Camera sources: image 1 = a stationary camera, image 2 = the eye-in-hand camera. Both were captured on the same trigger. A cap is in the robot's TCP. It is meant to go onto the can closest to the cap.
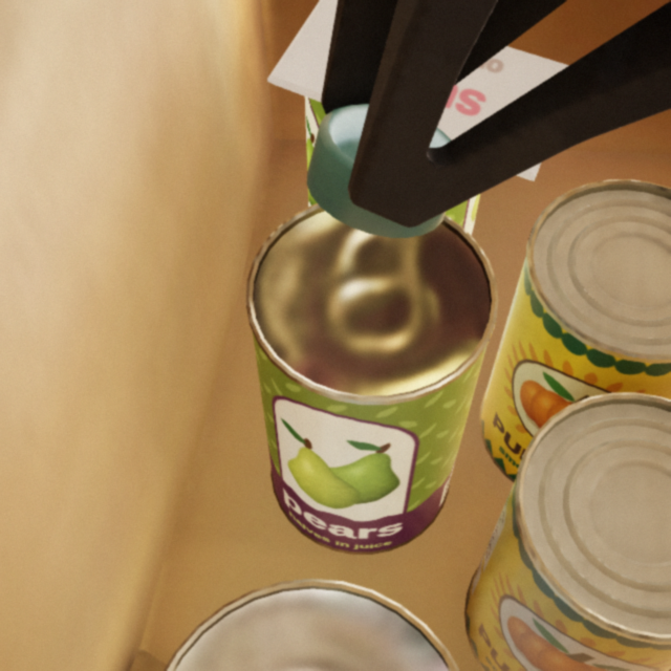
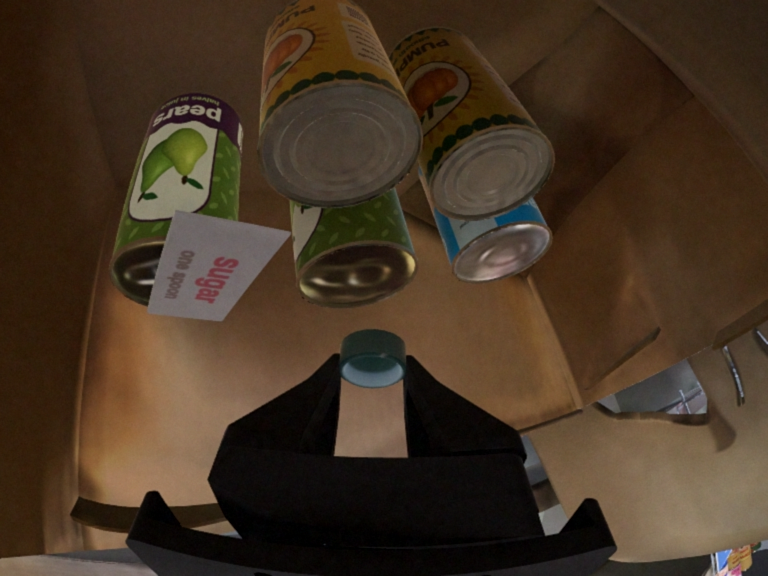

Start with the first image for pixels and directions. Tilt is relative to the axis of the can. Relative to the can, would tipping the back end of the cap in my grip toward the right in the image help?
No

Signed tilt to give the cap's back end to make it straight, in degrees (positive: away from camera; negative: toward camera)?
-16°

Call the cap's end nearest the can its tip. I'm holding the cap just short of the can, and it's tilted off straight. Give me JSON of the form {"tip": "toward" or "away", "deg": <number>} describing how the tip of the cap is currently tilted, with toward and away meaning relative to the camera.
{"tip": "toward", "deg": 16}
